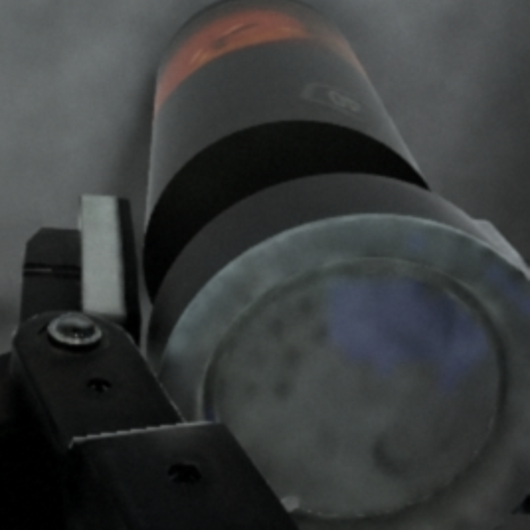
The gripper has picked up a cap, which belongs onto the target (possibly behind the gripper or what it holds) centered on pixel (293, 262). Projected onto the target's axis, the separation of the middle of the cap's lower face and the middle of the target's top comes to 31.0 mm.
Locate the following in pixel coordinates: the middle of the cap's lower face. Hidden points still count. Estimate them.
[332, 347]

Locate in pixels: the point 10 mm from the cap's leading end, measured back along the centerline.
[354, 394]

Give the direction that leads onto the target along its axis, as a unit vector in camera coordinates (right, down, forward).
[0.13, -0.33, 0.94]

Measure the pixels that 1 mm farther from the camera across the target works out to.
6.8

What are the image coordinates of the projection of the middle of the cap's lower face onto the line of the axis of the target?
[316, 380]

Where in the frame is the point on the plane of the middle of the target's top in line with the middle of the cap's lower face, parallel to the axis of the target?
[306, 235]

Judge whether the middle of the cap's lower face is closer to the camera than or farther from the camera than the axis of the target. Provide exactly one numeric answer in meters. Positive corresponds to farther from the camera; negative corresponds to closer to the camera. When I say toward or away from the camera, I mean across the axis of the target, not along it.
-0.0036

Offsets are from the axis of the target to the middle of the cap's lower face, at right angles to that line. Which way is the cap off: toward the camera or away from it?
Toward the camera, 3.6 mm.

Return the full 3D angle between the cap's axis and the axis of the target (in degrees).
5.8°
